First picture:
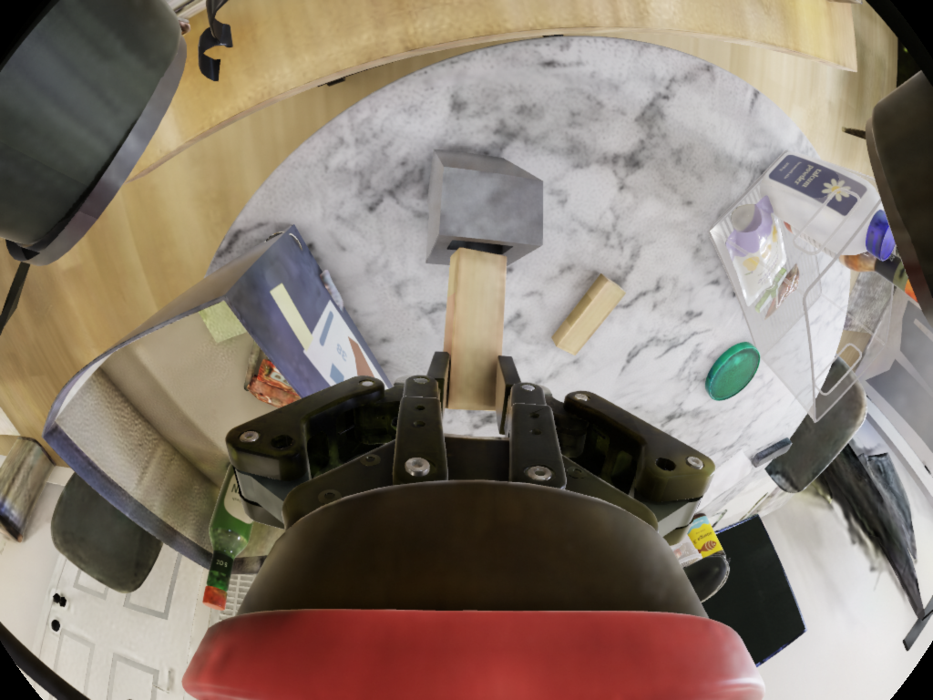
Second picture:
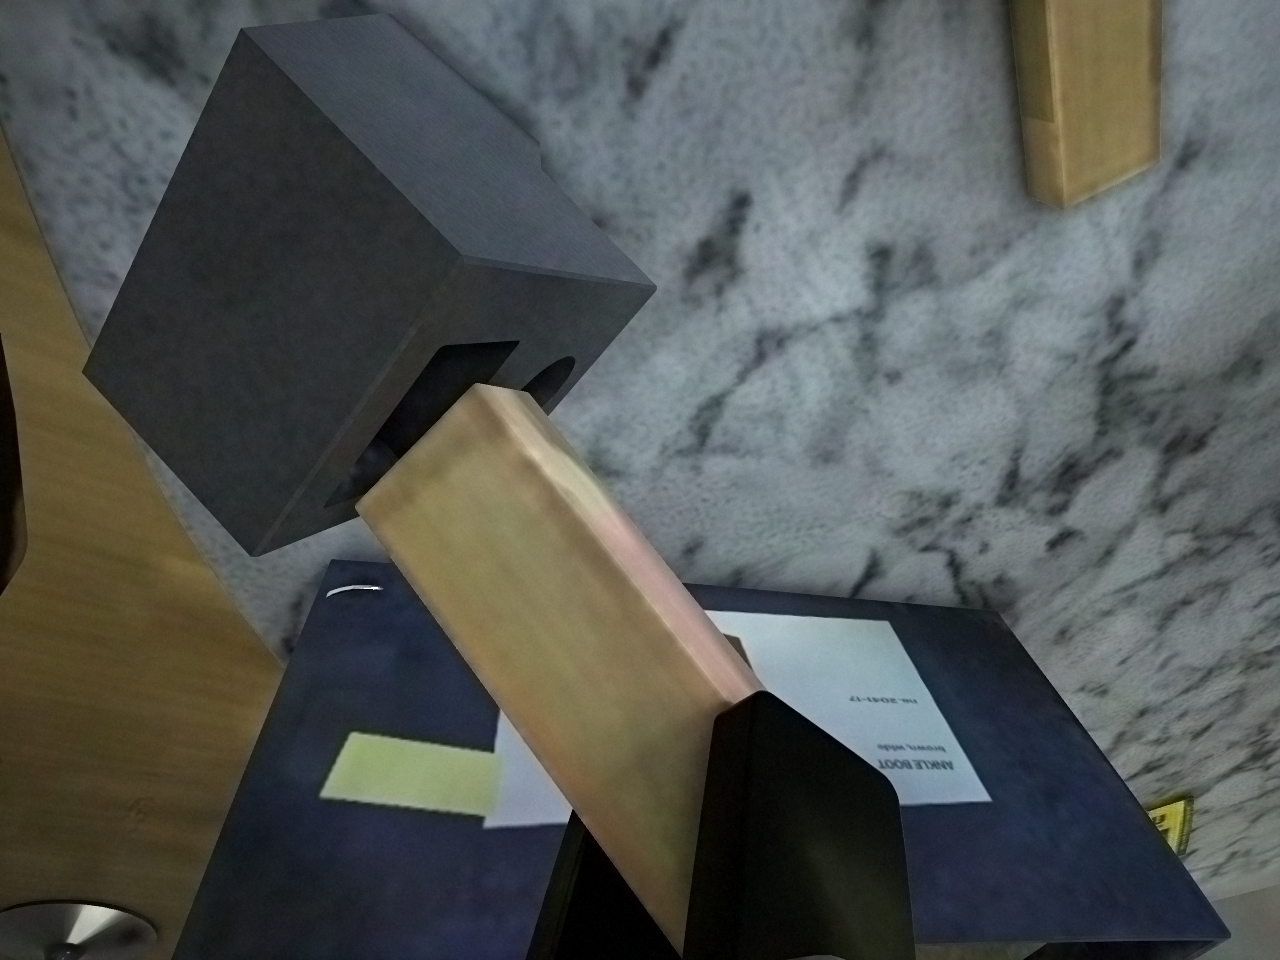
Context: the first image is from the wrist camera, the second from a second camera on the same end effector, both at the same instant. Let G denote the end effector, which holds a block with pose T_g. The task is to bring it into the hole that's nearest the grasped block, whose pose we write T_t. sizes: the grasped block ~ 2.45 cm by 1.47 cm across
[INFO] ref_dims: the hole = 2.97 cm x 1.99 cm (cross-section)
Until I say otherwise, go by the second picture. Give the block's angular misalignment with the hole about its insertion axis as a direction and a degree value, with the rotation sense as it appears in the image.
clockwise 8 deg
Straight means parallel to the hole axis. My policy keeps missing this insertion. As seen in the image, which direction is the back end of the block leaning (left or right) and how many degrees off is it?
Left, 6 degrees
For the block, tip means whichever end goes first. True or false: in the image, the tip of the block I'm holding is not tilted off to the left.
True
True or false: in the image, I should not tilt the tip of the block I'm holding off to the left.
False
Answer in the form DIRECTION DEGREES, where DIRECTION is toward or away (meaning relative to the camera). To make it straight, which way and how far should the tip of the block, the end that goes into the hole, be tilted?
toward 5
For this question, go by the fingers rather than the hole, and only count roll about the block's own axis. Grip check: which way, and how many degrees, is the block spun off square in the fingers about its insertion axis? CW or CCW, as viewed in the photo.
CW 18°
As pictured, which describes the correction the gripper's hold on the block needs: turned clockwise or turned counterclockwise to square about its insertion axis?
It needs to be turned counterclockwise.
